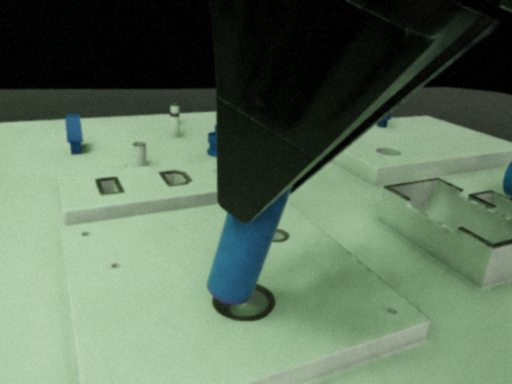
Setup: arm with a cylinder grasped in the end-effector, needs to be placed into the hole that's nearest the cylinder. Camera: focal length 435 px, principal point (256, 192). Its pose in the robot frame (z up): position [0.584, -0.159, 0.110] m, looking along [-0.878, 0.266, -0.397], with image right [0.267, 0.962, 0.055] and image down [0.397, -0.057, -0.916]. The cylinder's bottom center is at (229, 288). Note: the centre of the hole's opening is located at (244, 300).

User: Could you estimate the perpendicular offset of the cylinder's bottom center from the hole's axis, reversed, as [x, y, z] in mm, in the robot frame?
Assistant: [-0.5, 5.4, 0.0]
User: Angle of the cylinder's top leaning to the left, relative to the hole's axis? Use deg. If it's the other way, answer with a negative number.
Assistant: -12
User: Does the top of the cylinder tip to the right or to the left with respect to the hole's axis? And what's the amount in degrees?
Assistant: 12° right
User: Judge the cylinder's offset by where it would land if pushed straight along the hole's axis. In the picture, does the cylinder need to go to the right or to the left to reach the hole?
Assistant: It needs to go to the right.
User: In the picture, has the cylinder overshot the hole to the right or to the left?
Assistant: It has overshot to the left.
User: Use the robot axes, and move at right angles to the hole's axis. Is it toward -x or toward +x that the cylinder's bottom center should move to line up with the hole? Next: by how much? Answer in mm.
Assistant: 0.5 mm -x
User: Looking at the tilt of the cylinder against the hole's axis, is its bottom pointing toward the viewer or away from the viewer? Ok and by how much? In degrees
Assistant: 6° away
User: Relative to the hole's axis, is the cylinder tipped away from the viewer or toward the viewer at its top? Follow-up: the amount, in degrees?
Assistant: 6° toward
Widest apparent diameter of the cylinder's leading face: 47 px
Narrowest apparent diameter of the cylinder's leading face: 32 px
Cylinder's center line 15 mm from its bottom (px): (240, 254)
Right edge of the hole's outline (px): (268, 301)
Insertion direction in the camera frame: [-0.06, 0.92, 0.40]
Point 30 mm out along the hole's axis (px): (248, 223)
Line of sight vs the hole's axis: 53°
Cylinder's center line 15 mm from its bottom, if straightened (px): (231, 250)
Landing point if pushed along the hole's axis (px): (229, 303)
